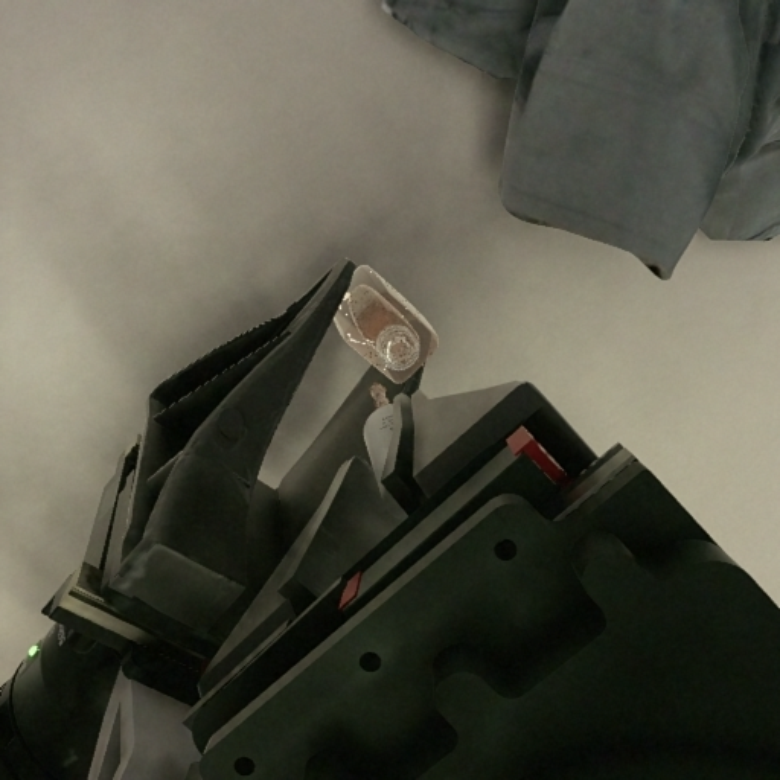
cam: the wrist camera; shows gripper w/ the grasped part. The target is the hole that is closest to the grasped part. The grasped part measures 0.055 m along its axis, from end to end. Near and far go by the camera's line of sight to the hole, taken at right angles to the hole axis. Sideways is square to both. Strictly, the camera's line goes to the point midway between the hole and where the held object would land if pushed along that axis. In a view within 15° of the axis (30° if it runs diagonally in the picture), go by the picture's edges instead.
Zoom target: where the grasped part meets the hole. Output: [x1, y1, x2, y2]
[300, 300, 460, 460]
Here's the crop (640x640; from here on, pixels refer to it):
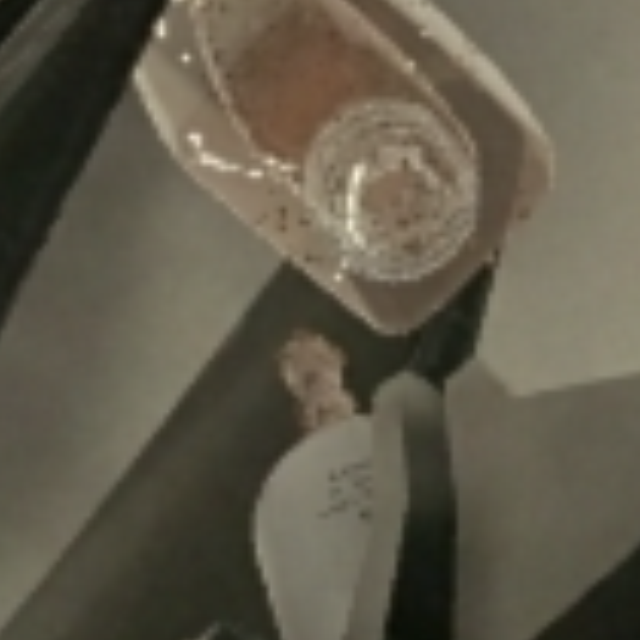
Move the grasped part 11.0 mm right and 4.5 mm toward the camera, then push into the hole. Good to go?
No. Tilt the grasped part's rear end 3° right, pivoting on its leading end. Then make that move, and slide it straight in.
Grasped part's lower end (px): [303, 346]
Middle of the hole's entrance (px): [403, 210]
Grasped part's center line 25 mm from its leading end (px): [366, 515]
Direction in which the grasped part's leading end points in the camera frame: [-0.17, -0.43, 0.89]
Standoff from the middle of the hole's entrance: 1.0 mm
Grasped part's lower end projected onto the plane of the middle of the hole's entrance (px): [300, 341]
